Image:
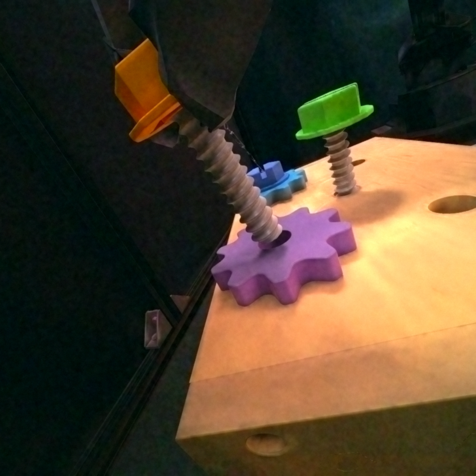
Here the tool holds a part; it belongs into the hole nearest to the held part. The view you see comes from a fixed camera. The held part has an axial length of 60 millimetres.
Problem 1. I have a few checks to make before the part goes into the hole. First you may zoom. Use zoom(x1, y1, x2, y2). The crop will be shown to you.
zoom(150, 120, 350, 320)
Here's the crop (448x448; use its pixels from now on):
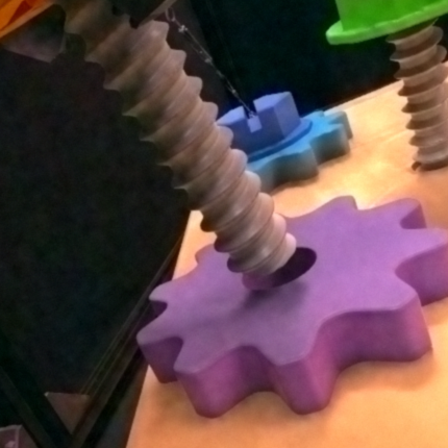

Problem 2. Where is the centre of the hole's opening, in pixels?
[277, 267]

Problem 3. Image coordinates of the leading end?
[266, 257]

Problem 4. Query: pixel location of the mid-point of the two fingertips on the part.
[75, 52]

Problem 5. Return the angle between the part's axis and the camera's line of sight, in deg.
62 deg

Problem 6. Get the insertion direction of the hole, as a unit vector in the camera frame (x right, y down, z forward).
[0.40, 0.84, 0.36]

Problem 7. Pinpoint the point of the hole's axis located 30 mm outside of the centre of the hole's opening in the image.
[209, 98]

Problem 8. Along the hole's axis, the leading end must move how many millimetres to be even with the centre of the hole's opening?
5 mm

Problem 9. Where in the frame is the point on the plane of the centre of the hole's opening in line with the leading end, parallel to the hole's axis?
[277, 283]

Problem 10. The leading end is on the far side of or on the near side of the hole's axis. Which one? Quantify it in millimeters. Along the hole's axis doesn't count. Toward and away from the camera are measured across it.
Near side, 6 mm

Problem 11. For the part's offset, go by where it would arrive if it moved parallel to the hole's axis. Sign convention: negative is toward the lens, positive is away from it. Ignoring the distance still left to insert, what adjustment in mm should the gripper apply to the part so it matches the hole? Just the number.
6

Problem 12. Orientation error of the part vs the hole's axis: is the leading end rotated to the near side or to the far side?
Far side

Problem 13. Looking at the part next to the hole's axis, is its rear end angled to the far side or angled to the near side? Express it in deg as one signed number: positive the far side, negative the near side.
-5

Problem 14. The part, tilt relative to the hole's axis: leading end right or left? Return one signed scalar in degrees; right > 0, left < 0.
9

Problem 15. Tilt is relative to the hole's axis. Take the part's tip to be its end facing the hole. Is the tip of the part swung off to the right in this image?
Yes.

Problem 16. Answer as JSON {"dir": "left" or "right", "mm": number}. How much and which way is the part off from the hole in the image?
{"dir": "left", "mm": 1}

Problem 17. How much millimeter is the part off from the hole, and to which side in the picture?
1 mm to the left

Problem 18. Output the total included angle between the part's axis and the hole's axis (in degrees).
10 deg
